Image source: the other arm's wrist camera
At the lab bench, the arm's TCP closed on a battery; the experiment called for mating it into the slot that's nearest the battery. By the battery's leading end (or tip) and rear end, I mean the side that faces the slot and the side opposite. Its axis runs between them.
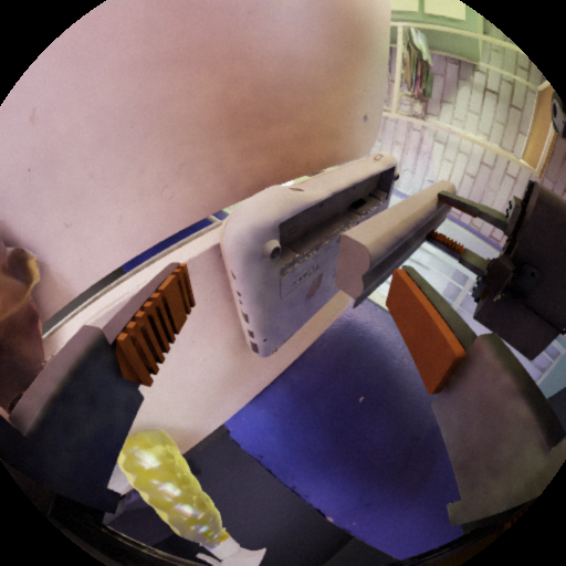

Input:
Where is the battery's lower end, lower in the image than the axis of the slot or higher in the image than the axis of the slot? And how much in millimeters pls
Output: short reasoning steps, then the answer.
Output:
Leading end at (407, 214), slot at (353, 205)
Gap along the axis ≈ 51.2 mm
Pushed straight in, it lands at (359, 192)
Its miss has a component of 14.3 px toward the top of the picture
Scale that way ≈ 1.0 px/mm
Offset = 14.3 / 1.0 = 14.3 mm
Answer: higher, 14.3 mm
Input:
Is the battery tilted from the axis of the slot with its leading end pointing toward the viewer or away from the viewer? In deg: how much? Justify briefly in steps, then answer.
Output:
If it were straight, the battery would be seen about 80° from end-on
It's seen about 73° from end-on
Its rear end leans 80 - 73 = 7° toward the viewer, so its leading end points away from the viewer
Answer: away, 7 deg
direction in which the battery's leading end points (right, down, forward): [-0.63, -0.52, 0.58]
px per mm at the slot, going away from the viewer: 0.4
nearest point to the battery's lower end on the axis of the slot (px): (400, 228)
